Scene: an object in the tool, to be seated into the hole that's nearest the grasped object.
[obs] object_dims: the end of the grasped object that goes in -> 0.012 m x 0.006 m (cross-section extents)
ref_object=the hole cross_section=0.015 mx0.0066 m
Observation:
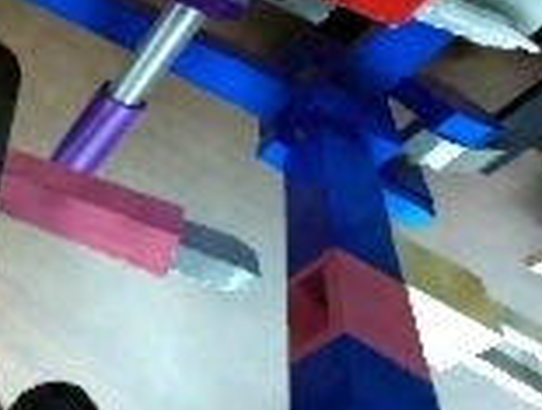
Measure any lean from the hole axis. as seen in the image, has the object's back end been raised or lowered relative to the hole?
it's been lowered.

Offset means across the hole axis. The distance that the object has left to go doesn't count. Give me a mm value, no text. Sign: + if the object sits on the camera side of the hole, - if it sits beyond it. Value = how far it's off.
-3

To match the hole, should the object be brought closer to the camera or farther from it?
Closer

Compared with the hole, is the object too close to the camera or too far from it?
Too far

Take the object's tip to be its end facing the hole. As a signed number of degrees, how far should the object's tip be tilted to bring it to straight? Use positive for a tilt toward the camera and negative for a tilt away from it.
-6.5°

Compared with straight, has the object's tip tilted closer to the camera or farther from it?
Closer to the camera.
